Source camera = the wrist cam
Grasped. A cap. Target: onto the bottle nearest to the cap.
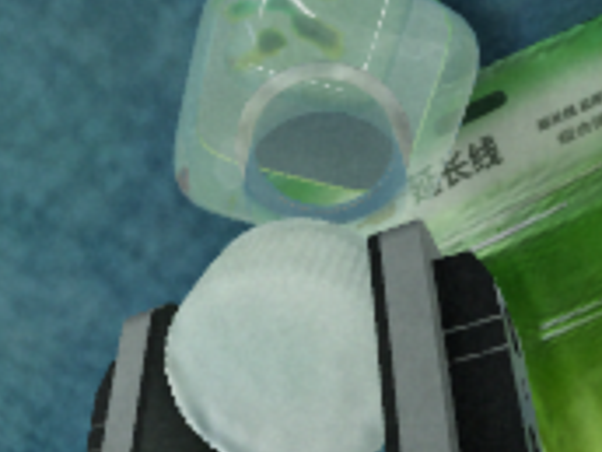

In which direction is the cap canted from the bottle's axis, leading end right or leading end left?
Right

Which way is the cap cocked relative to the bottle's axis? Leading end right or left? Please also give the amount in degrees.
Right, 11 degrees

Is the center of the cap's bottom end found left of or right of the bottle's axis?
Left

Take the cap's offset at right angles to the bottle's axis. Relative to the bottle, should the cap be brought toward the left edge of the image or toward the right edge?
It should be brought toward the right edge.

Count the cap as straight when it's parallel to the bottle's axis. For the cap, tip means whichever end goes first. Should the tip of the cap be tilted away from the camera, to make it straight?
No

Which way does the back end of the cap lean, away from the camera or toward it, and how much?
Toward the camera, 6 degrees.

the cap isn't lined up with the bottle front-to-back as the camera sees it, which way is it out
back, away from the camera
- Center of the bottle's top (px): [323, 148]
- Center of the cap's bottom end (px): [307, 321]
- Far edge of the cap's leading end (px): [307, 410]
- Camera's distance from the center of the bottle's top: 13.3 cm
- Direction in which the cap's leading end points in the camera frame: [0.23, -0.50, 0.84]
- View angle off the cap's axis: 30 degrees
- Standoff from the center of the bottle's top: 36.2 mm
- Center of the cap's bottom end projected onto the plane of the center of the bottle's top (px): [308, 214]
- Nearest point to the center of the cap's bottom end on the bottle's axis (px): [327, 239]
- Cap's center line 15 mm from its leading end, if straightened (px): [306, 385]
